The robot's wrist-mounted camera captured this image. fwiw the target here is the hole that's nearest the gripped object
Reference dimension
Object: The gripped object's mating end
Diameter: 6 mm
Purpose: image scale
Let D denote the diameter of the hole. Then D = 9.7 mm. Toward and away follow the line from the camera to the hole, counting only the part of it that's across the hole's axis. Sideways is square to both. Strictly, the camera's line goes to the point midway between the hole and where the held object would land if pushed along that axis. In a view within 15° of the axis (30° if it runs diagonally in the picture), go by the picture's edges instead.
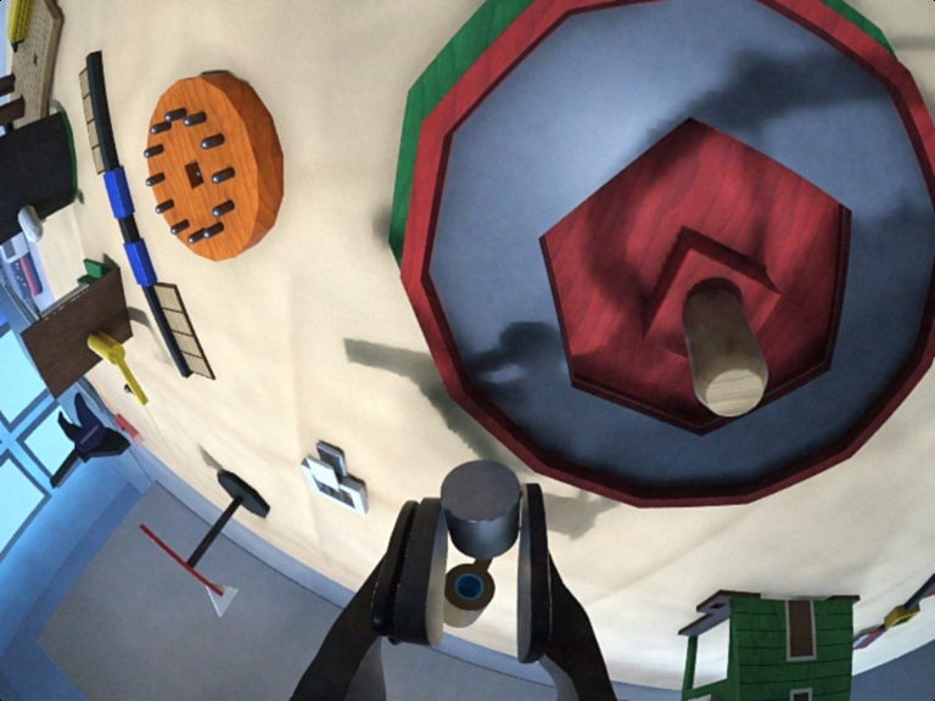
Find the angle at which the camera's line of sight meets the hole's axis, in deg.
18°
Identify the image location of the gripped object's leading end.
(487, 556)
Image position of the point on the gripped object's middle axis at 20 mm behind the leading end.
(483, 525)
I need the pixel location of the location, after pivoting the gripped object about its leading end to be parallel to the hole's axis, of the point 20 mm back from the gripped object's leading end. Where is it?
(499, 531)
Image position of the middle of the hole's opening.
(469, 586)
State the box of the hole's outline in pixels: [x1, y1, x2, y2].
[457, 575, 481, 597]
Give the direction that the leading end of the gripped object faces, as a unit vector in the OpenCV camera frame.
[0.08, 0.83, 0.54]
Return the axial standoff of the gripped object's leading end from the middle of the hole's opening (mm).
39.4 mm
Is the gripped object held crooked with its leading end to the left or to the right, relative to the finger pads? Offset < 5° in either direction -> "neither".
neither
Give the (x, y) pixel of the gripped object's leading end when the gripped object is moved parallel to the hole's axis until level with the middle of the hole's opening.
(470, 589)
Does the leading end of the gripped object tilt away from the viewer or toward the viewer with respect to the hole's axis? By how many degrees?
Toward, 1°
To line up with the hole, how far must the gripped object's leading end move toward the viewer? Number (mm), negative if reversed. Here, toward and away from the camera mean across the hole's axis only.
-1.2
